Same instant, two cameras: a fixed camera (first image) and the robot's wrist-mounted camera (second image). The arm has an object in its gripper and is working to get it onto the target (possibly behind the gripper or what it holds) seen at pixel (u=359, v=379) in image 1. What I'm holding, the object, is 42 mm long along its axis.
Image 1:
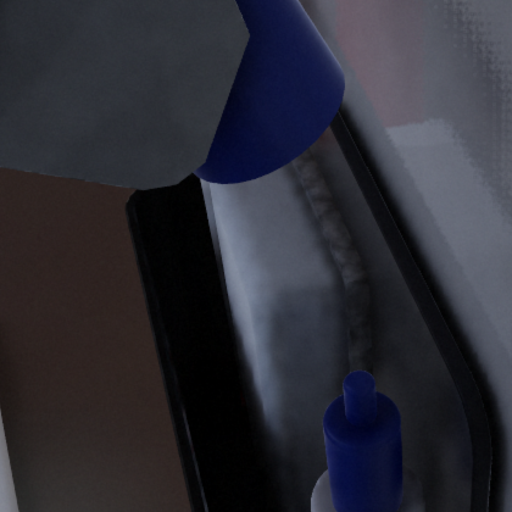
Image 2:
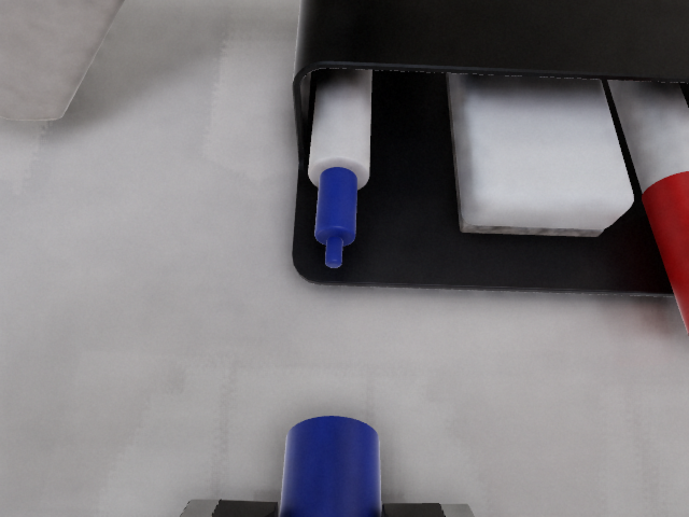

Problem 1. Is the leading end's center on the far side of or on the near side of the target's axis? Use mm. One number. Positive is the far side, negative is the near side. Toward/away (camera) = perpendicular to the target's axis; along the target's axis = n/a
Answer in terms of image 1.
-0.1
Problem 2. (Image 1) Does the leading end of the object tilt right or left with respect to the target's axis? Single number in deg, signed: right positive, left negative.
+24
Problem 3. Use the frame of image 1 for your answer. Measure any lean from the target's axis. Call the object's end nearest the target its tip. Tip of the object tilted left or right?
Right
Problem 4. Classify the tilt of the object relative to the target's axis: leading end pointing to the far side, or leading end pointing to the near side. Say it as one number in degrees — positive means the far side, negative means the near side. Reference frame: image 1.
+5
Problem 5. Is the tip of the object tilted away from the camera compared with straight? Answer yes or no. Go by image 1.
yes
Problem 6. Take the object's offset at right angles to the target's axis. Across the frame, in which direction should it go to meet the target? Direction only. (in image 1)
right
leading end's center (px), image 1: (262, 113)
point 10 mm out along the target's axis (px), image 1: (356, 327)
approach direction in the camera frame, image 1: [-0.02, 0.71, 0.70]
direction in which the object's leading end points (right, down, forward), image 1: [0.37, 0.56, 0.74]
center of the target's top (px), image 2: (333, 265)
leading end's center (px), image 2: (332, 441)
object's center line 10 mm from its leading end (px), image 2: (331, 492)
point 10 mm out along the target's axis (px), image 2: (331, 301)
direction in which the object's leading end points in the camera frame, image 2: [0.01, -0.64, 0.77]
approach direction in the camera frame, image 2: [0.03, -0.90, 0.43]
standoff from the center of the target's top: 43.1 mm
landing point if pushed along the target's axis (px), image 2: (339, 251)
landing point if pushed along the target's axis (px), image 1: (296, 386)
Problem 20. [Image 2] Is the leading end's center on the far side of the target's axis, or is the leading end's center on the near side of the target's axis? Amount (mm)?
near side, 8.3 mm
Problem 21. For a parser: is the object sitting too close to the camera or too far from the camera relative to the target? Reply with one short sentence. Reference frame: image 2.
It is too close to the camera.
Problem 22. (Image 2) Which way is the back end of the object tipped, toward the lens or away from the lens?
Toward the lens
